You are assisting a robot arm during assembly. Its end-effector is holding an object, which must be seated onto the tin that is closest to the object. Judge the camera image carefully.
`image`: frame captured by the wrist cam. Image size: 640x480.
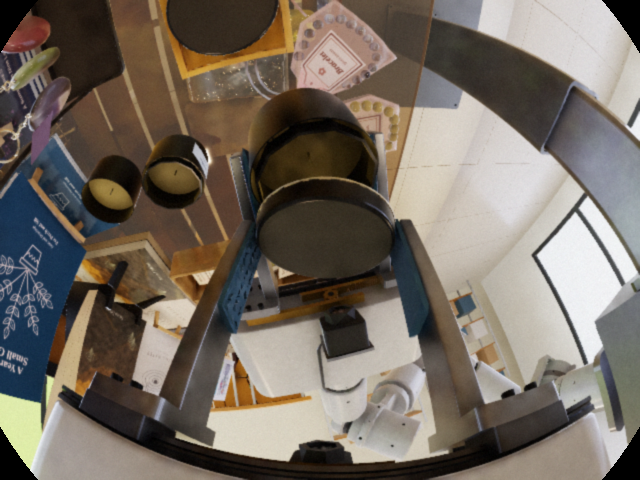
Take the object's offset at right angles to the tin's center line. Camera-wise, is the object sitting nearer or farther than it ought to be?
farther

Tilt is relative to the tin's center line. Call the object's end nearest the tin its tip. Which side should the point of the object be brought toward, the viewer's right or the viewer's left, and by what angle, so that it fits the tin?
The viewer's left, 15°

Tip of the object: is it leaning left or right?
Right.
